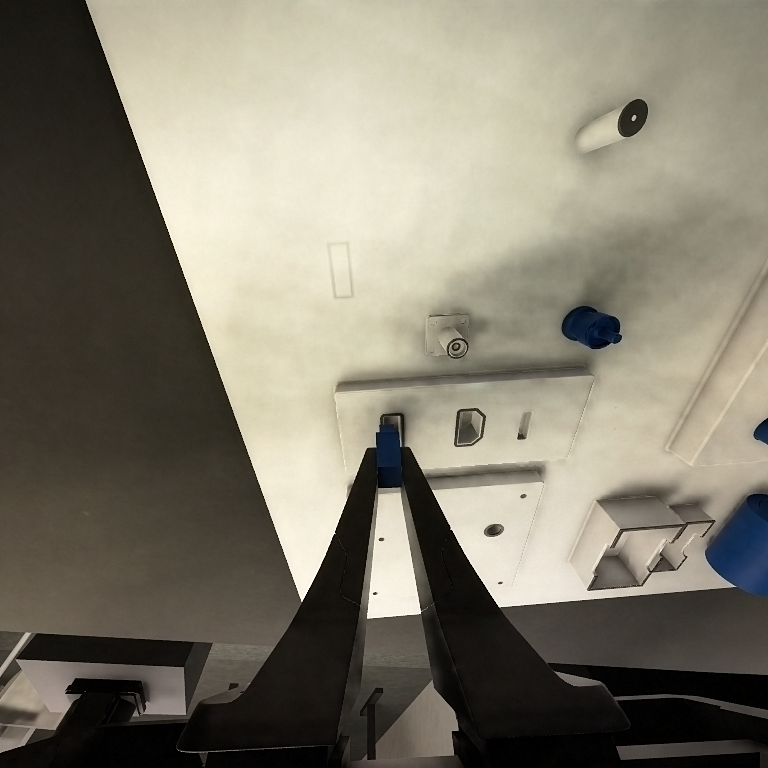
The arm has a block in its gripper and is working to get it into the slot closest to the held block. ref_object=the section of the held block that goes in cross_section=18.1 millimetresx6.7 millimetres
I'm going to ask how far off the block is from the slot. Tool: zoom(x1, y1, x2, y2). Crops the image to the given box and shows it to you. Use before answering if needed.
zoom(330, 410, 440, 520)
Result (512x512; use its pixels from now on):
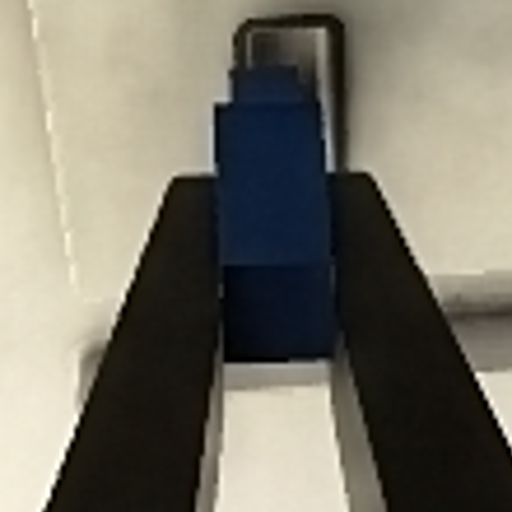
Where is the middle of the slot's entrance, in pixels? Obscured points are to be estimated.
[292, 109]
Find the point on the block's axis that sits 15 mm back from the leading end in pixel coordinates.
[271, 237]
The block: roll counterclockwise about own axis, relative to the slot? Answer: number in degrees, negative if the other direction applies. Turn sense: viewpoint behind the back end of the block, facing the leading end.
-2
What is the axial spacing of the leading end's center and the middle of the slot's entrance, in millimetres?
5.2
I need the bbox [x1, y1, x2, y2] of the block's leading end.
[229, 66, 300, 228]
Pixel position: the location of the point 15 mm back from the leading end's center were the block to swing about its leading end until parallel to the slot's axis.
[276, 258]
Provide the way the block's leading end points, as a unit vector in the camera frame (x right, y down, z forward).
[-0.03, -0.32, 0.95]
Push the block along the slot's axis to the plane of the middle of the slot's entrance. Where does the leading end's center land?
[262, 116]
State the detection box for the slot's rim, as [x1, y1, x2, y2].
[250, 28, 330, 185]
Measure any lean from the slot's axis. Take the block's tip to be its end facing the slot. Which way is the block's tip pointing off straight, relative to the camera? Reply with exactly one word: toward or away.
away
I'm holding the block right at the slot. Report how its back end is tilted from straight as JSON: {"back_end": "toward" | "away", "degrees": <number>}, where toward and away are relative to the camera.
{"back_end": "toward", "degrees": 9}
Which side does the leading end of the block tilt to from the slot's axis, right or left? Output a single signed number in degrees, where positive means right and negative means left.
1
